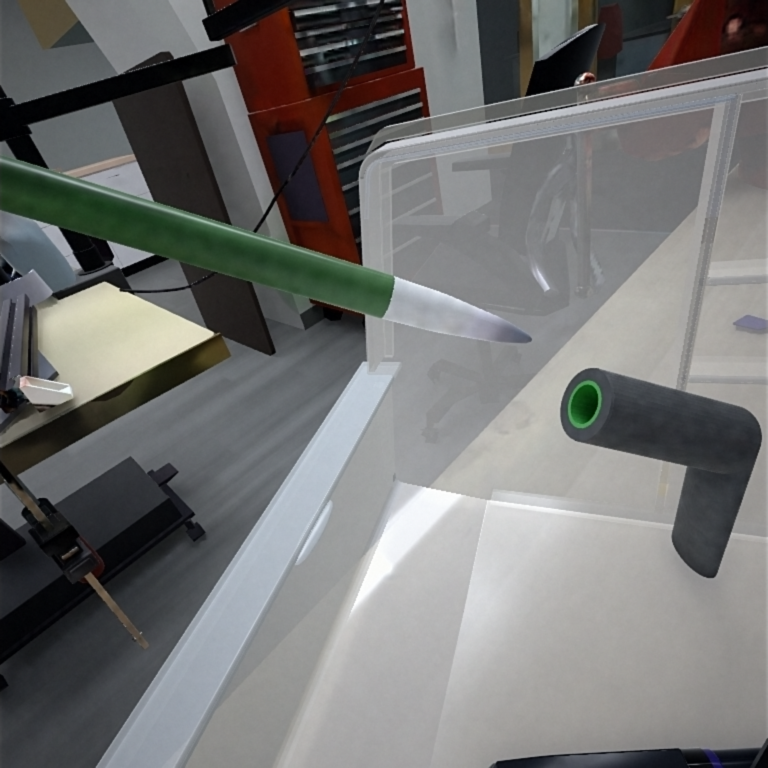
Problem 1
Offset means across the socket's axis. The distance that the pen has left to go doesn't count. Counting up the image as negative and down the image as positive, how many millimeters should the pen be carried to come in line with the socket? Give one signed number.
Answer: +10.4 mm
